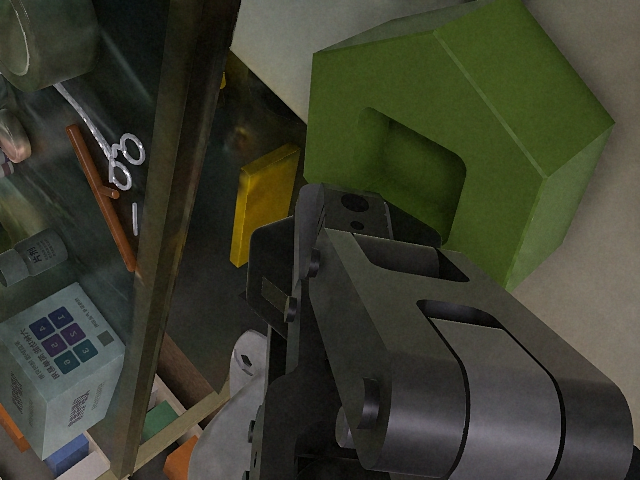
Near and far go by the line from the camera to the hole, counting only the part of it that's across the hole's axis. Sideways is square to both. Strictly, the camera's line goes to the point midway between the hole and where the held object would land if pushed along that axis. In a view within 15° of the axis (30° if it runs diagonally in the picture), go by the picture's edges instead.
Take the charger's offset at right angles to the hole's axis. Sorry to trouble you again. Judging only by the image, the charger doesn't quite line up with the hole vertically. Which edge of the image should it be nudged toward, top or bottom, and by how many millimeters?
Top, 14 mm
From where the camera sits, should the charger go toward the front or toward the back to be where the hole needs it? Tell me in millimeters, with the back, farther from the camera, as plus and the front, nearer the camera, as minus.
-9 mm
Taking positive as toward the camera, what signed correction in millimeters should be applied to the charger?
+9 mm
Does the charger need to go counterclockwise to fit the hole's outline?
No
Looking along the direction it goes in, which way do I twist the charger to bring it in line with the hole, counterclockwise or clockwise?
Twist it 6° clockwise.
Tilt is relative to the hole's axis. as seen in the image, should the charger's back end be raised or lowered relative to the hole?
it should be lowered.
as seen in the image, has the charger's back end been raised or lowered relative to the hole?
it's been raised.
